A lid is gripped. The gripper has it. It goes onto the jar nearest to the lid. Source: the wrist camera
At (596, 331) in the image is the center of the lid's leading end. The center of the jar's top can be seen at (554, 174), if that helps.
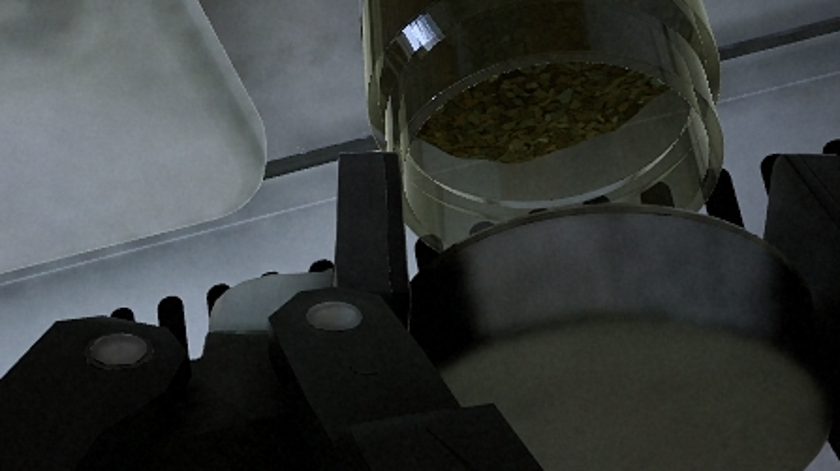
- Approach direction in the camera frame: [0.01, -0.72, 0.69]
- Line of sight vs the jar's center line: 48°
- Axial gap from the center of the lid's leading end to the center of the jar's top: 22.6 mm
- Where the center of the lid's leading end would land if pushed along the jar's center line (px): (569, 181)
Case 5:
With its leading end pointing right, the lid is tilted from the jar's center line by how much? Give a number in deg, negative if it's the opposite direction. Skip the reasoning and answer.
3
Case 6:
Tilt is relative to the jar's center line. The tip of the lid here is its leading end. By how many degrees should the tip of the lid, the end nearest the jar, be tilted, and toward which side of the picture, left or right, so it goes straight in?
3° to the left
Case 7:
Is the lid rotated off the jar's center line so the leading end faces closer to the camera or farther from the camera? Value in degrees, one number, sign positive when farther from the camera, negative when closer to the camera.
-2
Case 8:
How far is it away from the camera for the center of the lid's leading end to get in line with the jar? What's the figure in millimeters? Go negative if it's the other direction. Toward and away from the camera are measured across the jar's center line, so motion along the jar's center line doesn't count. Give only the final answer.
-1.7
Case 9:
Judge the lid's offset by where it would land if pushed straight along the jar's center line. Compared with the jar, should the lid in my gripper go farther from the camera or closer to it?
It should go closer to the camera.
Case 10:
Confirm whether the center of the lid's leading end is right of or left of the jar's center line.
Right
